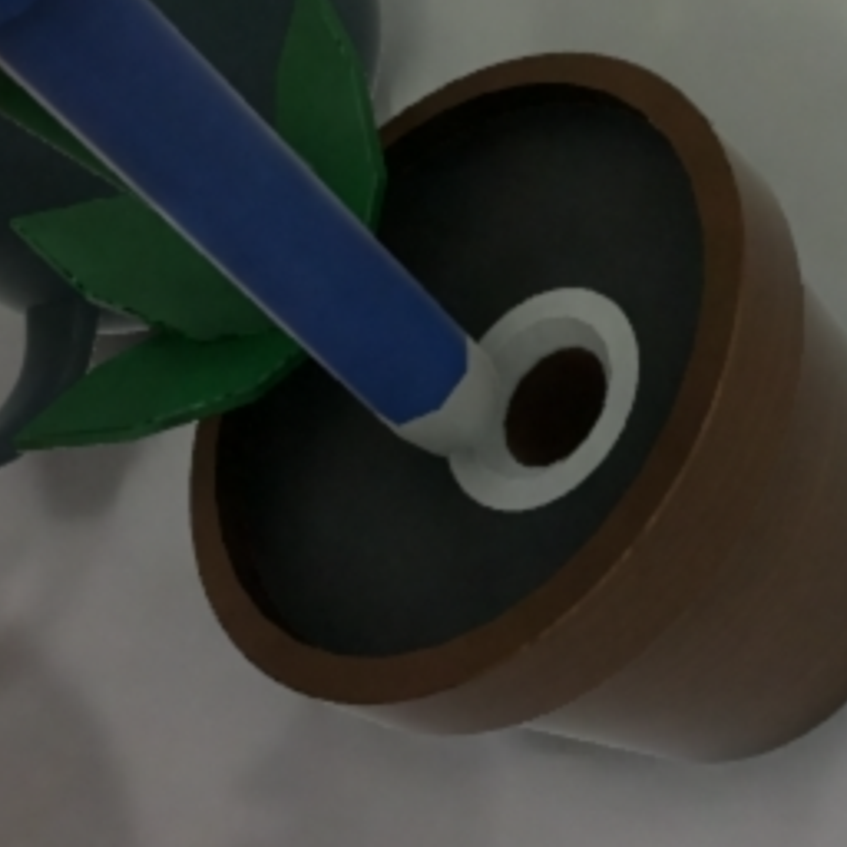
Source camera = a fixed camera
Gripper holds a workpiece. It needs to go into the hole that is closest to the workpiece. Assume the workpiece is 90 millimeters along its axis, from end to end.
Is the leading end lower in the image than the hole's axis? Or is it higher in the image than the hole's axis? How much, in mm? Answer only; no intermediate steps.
Lower, 5.2 mm
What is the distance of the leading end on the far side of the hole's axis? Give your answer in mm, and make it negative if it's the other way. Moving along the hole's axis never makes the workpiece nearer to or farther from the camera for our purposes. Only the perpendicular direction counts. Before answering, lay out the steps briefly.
Leading end at (461, 414), hole at (538, 395)
Gap along the axis ≈ 3.7 mm
Pushed straight in, it lands at (486, 429)
Its miss has a component of 26.3 px to the far side
Scale that way ≈ 7.54 px/mm
Offset = 26.3 / 7.54 = 3.5 mm
Answer: 3.5
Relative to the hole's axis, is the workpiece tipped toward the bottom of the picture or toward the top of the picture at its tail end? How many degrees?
Up, 9 degrees
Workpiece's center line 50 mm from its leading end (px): (93, 51)
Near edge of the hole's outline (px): (590, 427)
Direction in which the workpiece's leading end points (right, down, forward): [0.48, 0.62, 0.62]
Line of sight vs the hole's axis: 45 degrees
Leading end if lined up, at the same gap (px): (514, 379)
